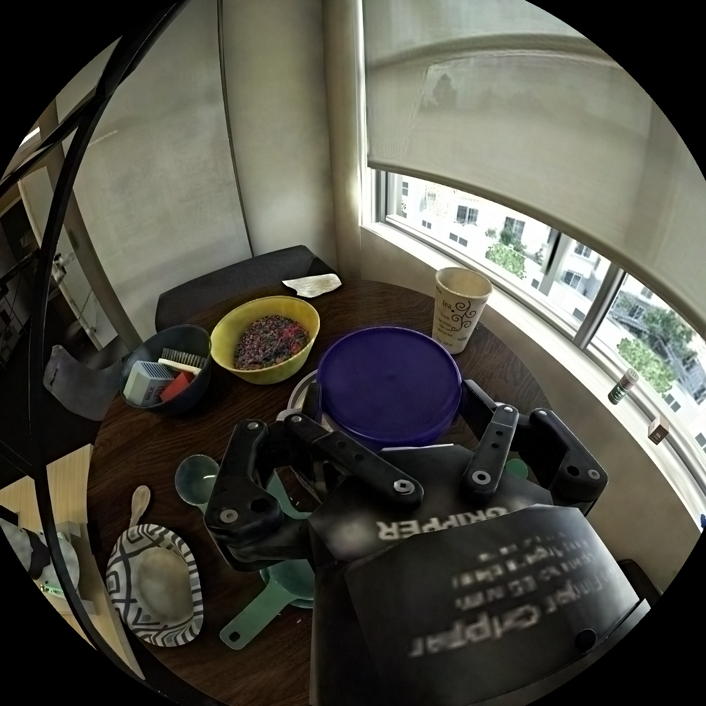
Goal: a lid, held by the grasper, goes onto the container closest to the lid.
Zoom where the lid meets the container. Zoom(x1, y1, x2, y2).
zoom(240, 260, 570, 590)
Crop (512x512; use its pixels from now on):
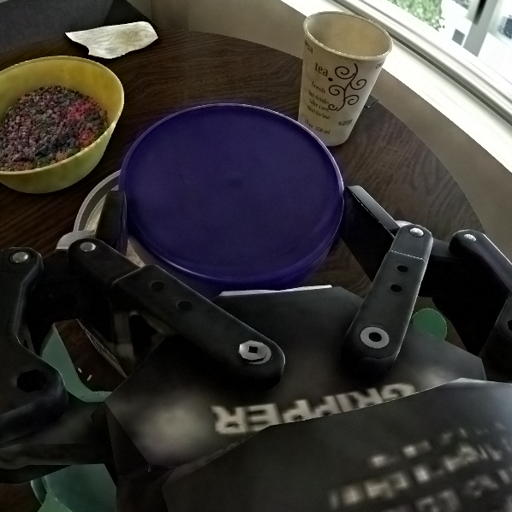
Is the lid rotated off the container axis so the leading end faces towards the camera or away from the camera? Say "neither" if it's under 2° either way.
neither
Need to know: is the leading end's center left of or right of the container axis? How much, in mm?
Right, 27.9 mm
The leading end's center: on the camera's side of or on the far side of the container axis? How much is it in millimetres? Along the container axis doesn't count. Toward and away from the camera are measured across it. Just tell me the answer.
Far side, 5.7 mm
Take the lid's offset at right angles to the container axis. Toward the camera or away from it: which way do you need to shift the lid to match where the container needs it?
Toward
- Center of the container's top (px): (167, 228)
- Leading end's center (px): (231, 200)
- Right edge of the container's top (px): (265, 231)
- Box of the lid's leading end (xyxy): [122, 125, 336, 302]
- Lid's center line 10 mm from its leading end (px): (233, 186)
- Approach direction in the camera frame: [0.02, 0.70, 0.71]
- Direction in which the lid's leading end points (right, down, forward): [0.02, 0.69, 0.72]
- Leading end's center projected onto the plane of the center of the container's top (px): (229, 220)
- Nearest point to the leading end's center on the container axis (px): (166, 208)
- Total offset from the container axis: 28.4 mm
